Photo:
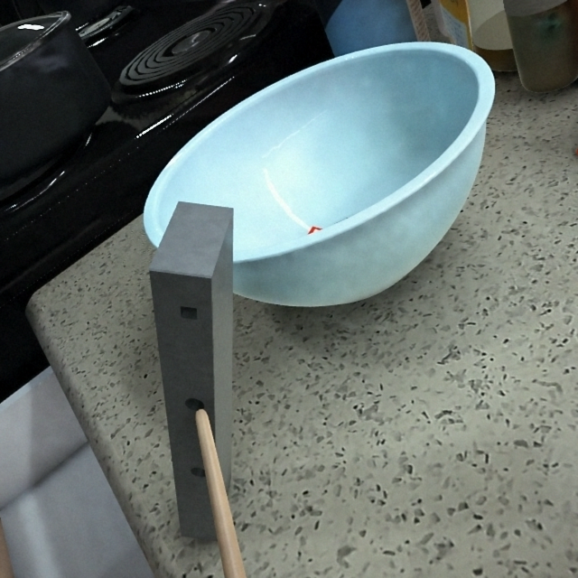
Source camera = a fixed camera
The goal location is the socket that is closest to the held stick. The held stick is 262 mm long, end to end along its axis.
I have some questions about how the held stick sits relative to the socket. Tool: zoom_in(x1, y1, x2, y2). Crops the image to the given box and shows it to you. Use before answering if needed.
zoom_in(110, 350, 250, 490)
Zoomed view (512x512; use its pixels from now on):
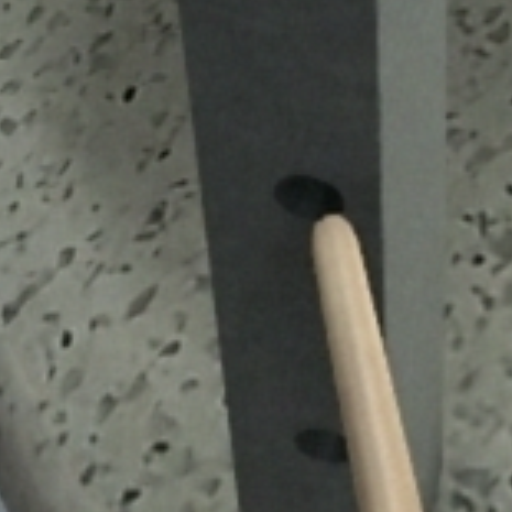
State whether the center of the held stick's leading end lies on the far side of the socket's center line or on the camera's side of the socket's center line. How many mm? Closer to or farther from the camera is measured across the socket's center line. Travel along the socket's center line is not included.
4.7 mm to the camera's side
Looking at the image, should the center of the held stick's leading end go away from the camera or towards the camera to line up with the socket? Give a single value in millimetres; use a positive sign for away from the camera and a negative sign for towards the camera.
4.7
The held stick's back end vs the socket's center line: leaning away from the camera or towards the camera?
Away
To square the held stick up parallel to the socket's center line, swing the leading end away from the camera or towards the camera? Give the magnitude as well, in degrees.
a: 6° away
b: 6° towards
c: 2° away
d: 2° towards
c
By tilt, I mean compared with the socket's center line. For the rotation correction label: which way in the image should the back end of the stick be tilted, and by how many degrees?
Left, 24°
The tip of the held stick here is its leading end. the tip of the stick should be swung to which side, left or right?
right
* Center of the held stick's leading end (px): [329, 219]
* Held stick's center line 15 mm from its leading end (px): [364, 389]
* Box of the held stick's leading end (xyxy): [309, 208, 349, 230]
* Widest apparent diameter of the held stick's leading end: 42 px
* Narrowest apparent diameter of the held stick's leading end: 20 px
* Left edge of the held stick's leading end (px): [308, 222]
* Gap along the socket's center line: 4.7 mm
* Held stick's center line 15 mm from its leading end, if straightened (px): [285, 382]
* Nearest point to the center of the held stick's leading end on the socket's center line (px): [296, 245]
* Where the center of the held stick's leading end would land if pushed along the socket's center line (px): [342, 172]
